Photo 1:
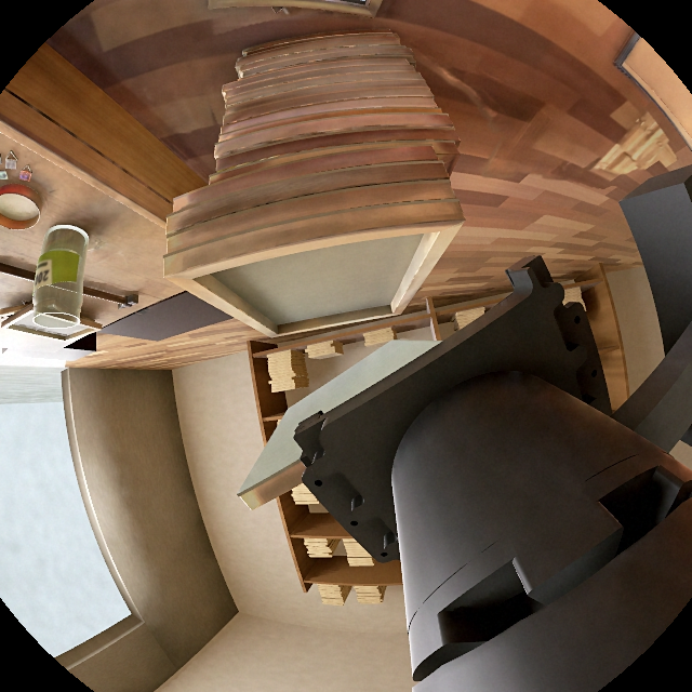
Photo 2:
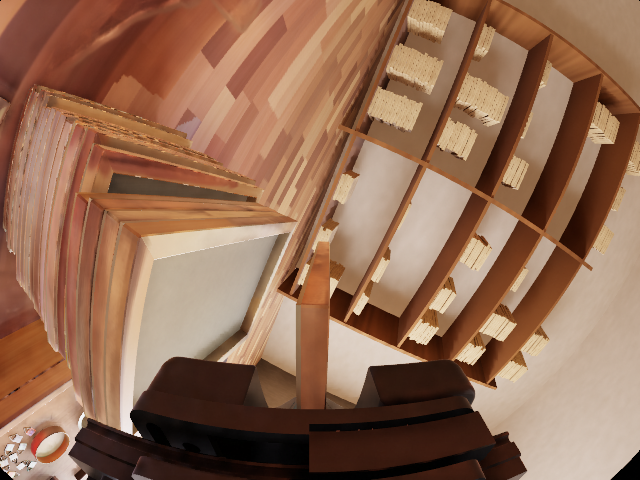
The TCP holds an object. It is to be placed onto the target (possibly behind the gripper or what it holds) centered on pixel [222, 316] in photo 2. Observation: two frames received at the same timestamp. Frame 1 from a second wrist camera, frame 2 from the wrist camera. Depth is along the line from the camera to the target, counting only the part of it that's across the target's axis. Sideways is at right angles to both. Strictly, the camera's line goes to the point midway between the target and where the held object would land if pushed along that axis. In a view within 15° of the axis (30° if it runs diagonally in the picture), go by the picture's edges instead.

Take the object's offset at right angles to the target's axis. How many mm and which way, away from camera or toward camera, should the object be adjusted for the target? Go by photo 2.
23.5 mm toward the camera.
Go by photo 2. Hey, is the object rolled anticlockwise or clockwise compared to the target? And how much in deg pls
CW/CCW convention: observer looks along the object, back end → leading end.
Clockwise, 1°
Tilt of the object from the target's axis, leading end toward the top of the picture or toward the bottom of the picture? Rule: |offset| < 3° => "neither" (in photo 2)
Down
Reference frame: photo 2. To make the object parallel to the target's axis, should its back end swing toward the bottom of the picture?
Yes
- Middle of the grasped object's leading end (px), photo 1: (343, 389)
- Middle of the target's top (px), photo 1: (328, 301)
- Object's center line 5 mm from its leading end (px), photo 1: (346, 394)
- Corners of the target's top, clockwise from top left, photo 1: (161, 277), (468, 217), (401, 314), (271, 338)
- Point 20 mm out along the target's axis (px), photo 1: (332, 324)
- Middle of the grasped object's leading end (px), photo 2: (310, 348)
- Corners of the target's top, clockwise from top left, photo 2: (136, 235), (298, 220), (249, 337), (122, 453)
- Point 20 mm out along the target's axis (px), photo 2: (243, 328)
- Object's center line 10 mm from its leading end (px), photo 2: (322, 348)
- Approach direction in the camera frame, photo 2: [-0.89, -0.43, 0.14]
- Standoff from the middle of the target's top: 74.7 mm
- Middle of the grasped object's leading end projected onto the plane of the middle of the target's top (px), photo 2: (237, 307)
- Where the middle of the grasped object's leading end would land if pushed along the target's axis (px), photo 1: (329, 309)
